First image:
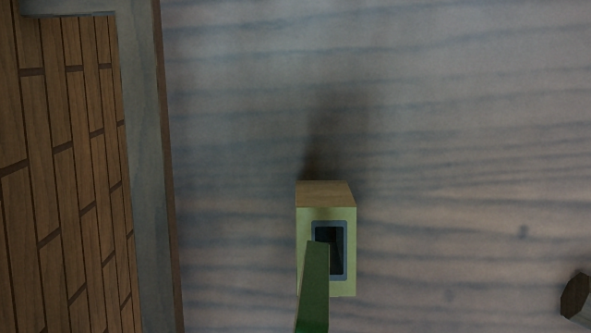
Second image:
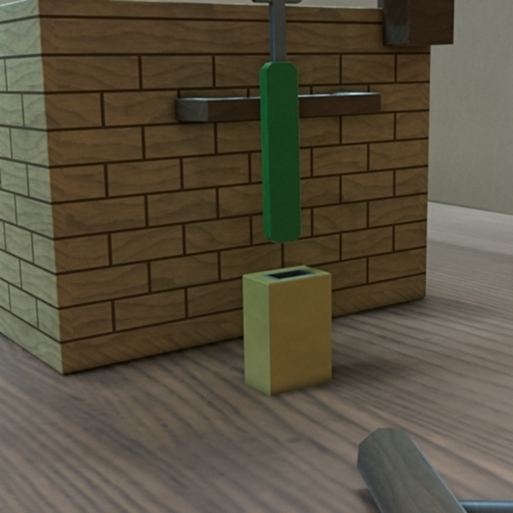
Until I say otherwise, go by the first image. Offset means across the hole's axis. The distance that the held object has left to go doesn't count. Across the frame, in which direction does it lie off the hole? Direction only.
left

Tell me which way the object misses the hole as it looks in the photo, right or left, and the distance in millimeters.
Left, 4.3 millimeters

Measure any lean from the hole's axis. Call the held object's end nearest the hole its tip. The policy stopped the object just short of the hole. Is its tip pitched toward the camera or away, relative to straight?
Its tip is pitched away from the camera.

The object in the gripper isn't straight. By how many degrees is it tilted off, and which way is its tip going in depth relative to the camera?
2°, tip away from the camera

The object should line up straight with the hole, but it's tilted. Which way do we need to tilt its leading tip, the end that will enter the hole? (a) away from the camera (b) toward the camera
b

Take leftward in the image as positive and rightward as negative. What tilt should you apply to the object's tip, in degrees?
3°

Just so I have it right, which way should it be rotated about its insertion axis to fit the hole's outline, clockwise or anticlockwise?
Anticlockwise

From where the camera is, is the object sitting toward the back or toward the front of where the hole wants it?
front
